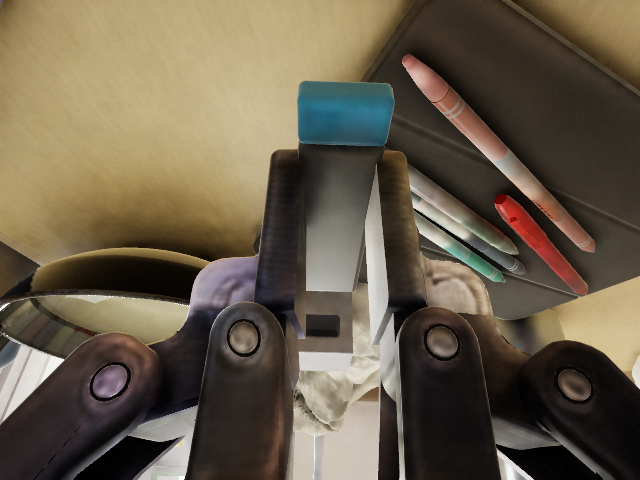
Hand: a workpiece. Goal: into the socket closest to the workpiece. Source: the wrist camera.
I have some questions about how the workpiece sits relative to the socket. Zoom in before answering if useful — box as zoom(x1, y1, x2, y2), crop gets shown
zoom(160, 80, 540, 460)
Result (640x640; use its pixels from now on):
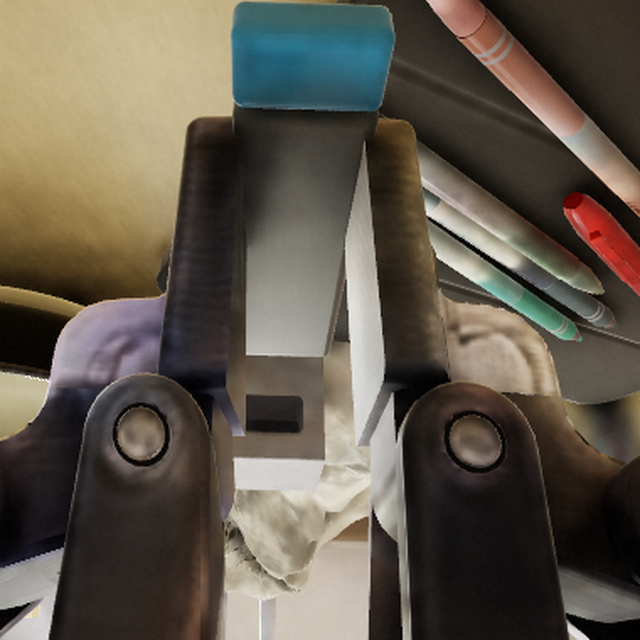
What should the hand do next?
Tilt the workpiece's back end 5 degrees towards the camera, pivoting on its leading end. Move the workpiece 3.2 mm left and 14.6 mm away from the camera. Then guide it straight in.
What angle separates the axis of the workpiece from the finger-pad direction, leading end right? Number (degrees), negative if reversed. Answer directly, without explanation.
-1
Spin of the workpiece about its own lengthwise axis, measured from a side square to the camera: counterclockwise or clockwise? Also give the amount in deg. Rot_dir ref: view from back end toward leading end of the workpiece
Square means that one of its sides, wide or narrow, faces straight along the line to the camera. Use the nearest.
Counterclockwise, 4 degrees
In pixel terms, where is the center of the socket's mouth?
(266, 413)
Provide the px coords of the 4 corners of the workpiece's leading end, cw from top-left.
(238, 327), (328, 329), (329, 360), (237, 357)
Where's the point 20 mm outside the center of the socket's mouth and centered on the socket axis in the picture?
(267, 390)
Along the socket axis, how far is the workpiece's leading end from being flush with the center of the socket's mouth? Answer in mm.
82.8 mm
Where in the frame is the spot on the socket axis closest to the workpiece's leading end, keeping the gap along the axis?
(271, 279)
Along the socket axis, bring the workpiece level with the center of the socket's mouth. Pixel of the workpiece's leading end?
(274, 459)
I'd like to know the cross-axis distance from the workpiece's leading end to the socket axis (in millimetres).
15.0 mm
